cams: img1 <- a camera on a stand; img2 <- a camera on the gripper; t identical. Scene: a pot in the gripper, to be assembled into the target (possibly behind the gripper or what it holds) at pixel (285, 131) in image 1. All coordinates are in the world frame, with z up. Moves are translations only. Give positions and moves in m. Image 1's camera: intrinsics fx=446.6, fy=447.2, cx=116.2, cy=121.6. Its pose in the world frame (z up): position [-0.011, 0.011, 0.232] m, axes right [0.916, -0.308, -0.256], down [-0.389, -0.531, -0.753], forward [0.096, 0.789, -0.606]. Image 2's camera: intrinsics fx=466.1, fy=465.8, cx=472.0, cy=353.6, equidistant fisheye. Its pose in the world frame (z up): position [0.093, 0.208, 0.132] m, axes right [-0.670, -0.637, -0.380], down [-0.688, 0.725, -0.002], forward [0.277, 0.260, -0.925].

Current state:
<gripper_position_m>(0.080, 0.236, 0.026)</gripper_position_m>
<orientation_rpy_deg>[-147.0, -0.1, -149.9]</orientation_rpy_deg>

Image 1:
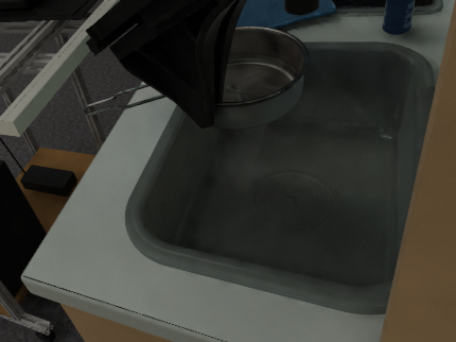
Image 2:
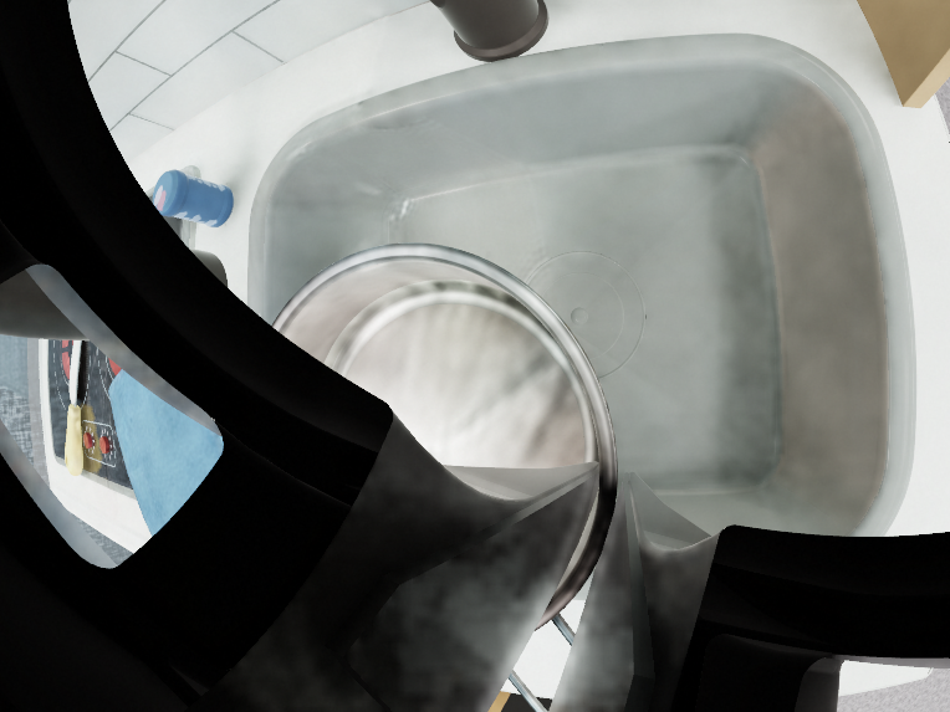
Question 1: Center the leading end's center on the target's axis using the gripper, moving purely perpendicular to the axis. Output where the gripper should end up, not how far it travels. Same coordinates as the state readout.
(0.093, 0.197, 0.026)
